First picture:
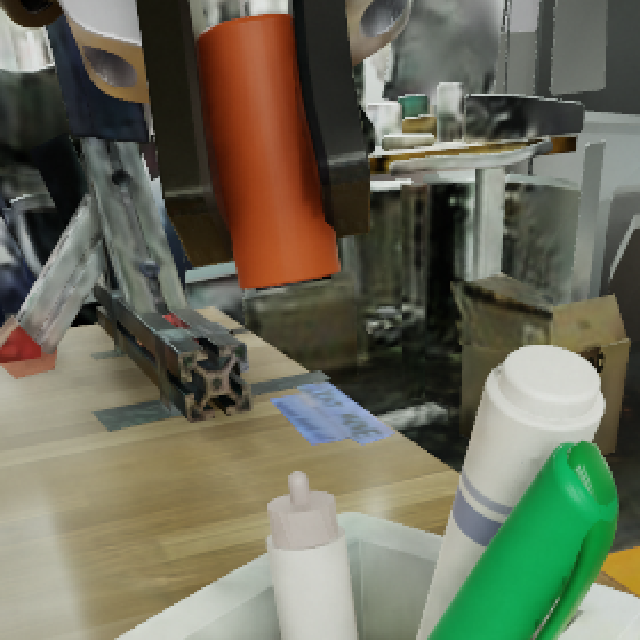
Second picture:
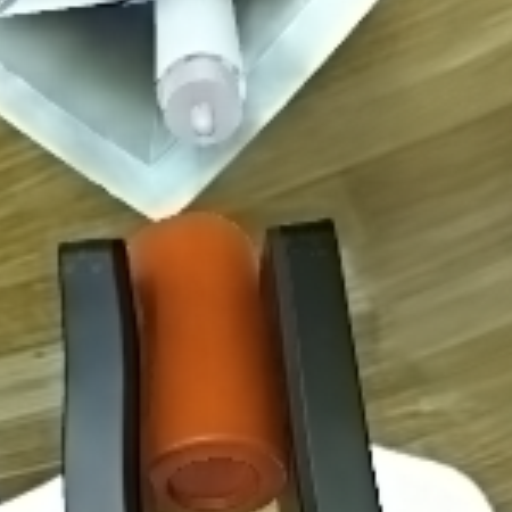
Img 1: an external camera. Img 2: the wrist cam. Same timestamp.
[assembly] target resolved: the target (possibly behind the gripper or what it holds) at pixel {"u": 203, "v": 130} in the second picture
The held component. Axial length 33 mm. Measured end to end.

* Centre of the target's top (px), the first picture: [297, 473]
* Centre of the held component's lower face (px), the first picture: [290, 280]
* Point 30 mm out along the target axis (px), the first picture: [283, 291]
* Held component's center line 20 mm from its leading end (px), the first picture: [266, 133]
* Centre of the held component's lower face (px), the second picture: [189, 262]
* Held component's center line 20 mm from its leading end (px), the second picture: [203, 386]
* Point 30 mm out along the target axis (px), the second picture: [198, 242]
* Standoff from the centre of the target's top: 31.1 mm
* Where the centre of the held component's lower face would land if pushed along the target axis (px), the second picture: [196, 143]
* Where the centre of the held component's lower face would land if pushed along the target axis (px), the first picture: [304, 467]
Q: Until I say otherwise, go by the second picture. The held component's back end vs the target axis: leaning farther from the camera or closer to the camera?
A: Farther
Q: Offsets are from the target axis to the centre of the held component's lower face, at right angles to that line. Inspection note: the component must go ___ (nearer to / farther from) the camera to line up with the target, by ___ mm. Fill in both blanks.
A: Nearer to, 2.3 mm
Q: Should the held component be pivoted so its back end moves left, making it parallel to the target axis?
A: Yes
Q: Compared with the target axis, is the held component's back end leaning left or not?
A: No
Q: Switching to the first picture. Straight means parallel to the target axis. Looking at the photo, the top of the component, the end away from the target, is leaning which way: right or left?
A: left
